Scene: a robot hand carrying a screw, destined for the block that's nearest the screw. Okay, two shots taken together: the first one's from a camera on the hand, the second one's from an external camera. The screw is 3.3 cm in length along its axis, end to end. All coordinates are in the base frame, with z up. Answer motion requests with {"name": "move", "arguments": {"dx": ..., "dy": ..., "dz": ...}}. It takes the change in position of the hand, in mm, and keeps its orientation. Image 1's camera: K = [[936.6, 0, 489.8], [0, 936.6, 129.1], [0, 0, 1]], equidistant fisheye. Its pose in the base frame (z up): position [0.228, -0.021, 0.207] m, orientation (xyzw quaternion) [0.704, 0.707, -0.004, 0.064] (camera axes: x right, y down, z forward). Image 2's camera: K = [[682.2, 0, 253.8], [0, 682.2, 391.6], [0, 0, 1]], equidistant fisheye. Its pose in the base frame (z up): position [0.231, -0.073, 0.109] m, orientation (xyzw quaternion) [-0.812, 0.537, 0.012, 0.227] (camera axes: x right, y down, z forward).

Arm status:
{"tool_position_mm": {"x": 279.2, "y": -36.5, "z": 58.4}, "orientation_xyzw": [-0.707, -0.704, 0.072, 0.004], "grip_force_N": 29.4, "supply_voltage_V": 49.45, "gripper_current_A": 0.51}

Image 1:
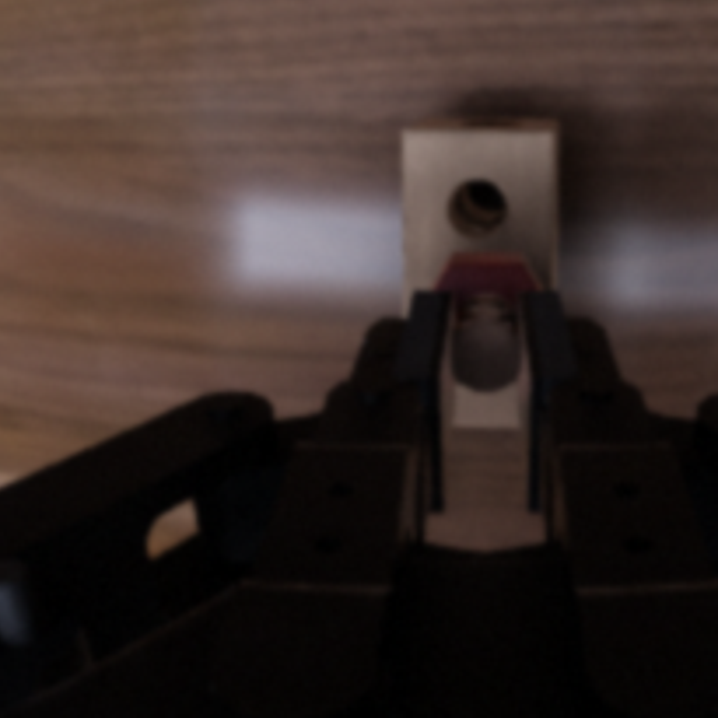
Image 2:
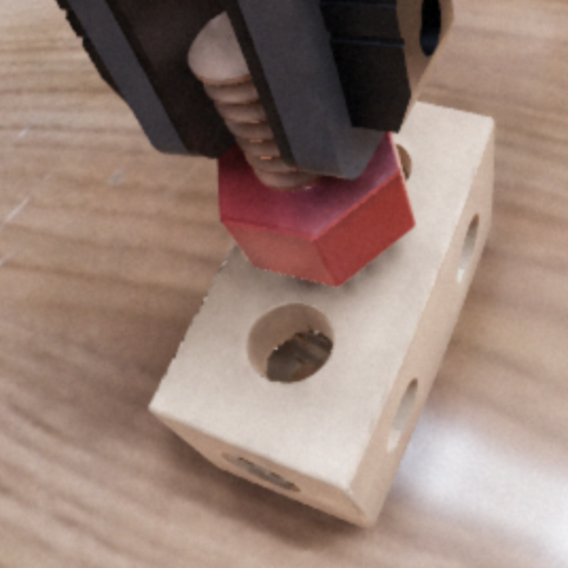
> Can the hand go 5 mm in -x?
{"name": "move", "arguments": {"dx": -5.0, "dy": 0.0, "dz": 0.0}}
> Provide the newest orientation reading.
[-0.707, -0.704, 0.072, 0.004]
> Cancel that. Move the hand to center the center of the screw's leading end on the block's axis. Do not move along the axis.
{"name": "move", "arguments": {"dx": -4.0, "dy": -2.0, "dz": 0.0}}
